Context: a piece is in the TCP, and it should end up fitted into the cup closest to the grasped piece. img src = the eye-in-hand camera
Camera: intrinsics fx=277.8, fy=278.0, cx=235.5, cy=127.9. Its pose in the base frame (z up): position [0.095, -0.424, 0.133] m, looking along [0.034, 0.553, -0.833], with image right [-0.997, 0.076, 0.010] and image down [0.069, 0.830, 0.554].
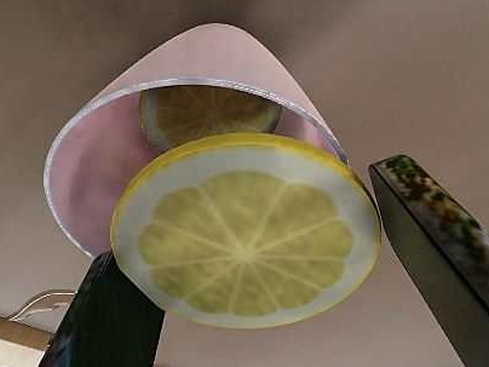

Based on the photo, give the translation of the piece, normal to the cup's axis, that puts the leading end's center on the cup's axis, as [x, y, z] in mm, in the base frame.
[10.3, -0.2, 0.0]
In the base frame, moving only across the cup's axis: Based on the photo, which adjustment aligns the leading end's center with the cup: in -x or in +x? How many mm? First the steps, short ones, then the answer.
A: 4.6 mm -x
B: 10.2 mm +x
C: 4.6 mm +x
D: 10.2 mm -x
Move right ≈ -10.2 mm, along [-0.99, 0.12, 0.00]
Move away from the camera ≈ 1.0 mm, along [0.12, 0.99, 0.00]
x: -10.2 × -0.99 + 1.0 × 0.12 = 10.2 mm
Answer: B
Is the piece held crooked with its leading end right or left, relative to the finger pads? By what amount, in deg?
0 deg
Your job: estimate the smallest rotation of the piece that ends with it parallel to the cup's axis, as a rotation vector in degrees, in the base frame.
[-6, 0, 0]
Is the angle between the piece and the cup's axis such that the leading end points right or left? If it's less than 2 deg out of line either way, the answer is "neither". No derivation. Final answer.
neither
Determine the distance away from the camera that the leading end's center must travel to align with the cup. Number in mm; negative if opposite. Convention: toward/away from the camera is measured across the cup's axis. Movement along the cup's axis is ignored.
1.0
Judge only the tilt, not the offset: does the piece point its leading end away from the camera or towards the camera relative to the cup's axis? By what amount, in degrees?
Away, 6 deg
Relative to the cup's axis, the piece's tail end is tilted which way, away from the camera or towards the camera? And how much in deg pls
Towards, 6 deg
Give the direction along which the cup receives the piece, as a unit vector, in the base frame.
[0.00, 0.00, -1.00]
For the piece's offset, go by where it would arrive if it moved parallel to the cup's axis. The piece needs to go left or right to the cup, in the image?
Left
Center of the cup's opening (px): (202, 216)
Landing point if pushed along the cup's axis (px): (243, 215)
